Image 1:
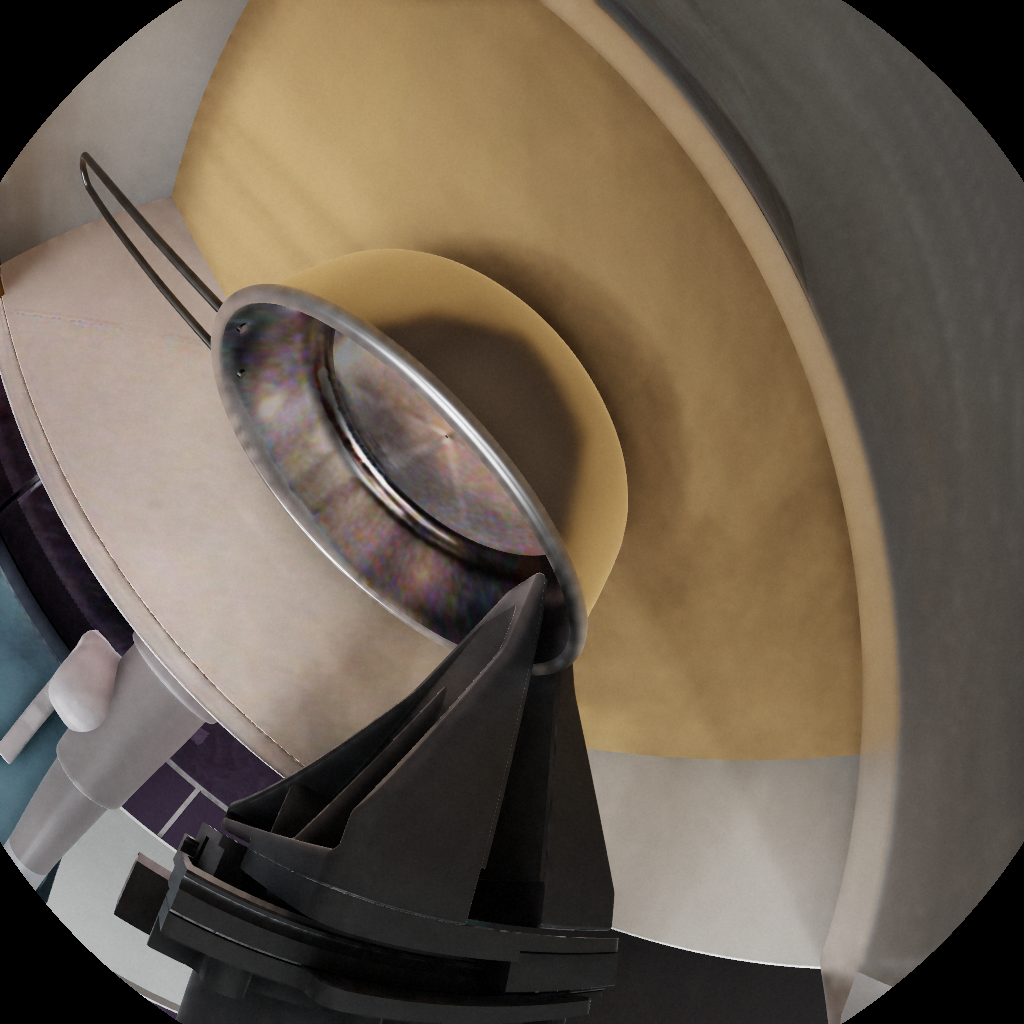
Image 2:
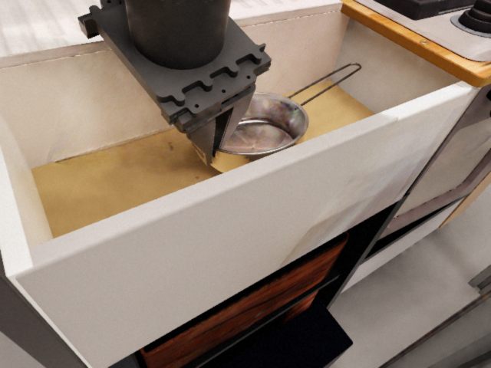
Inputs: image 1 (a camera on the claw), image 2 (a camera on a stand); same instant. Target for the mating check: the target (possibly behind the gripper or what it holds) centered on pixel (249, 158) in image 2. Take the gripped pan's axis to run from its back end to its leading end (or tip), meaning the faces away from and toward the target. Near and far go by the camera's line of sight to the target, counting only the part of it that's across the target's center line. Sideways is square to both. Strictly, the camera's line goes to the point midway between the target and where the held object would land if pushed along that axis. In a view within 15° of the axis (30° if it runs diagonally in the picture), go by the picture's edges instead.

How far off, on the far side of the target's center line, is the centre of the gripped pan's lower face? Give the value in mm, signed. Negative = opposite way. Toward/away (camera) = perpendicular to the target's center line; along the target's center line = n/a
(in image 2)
2

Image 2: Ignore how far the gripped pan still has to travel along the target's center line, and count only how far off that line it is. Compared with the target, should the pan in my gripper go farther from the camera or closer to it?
It should go closer to the camera.

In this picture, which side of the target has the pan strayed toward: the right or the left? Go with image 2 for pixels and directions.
It has strayed toward the right.

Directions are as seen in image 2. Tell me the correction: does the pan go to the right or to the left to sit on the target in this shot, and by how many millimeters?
To the left, 2 millimeters

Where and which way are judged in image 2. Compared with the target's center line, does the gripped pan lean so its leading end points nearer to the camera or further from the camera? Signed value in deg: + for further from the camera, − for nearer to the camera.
-4

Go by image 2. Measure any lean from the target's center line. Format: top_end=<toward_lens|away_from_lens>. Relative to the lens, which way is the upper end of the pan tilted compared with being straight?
top_end=away_from_lens

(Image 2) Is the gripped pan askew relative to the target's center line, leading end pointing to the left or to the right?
Right

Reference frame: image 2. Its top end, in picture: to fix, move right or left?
right
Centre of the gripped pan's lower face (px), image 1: (448,434)
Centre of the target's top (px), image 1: (481,420)
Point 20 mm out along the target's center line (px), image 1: (435,458)
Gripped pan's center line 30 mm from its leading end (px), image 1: (360,519)
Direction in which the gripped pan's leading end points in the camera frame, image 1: [0.53, -0.66, 0.53]
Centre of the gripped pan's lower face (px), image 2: (252,148)
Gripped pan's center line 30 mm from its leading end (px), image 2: (250,120)
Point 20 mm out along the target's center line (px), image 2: (251,142)
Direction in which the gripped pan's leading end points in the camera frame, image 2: [0.06, 0.73, 0.68]
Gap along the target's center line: 12 mm
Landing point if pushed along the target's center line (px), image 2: (250,157)
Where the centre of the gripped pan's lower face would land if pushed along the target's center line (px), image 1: (475,413)

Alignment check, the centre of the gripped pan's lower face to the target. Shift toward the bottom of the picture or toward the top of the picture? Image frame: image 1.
Down

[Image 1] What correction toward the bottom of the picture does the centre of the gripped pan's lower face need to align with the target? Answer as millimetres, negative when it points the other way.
2

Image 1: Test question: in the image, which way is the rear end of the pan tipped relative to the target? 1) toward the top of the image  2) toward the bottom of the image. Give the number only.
2
